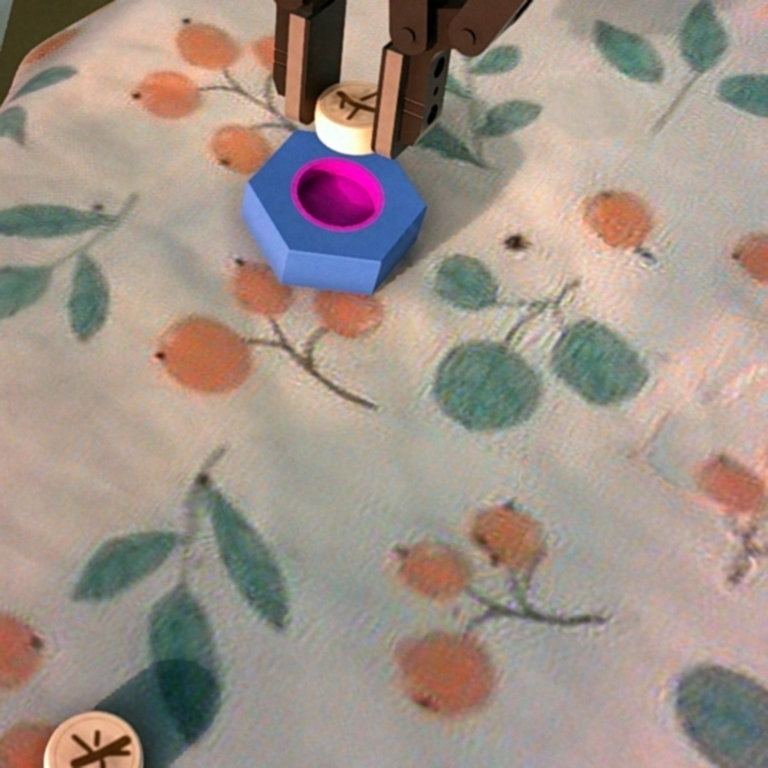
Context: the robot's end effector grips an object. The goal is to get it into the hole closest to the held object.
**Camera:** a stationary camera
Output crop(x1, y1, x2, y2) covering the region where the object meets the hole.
crop(220, 40, 420, 240)
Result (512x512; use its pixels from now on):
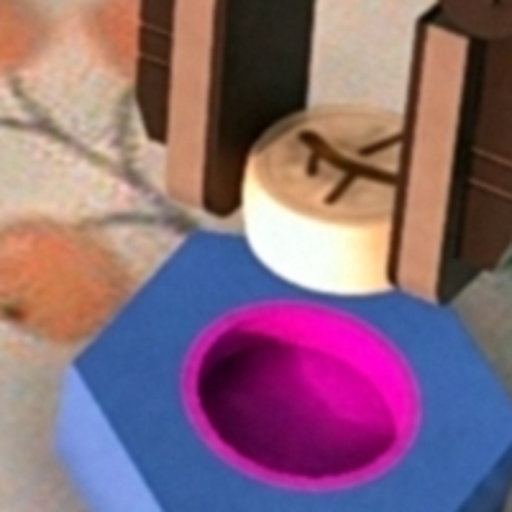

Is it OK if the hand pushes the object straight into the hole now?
Not yet. Swing the object's back end 9° right and 9° towards the camera, pivoting on its leading end. Shift the object 0.7 mm left and 3.5 mm towards the camera. Then slide it straight in.
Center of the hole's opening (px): (301, 394)
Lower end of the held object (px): (348, 232)
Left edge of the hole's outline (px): (199, 367)
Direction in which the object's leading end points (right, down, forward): [-0.05, 0.68, 0.73]
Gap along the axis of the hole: 26.8 mm
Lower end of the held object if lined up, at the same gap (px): (336, 251)
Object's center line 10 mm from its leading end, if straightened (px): (362, 175)
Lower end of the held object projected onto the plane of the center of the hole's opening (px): (312, 374)
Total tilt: 12°
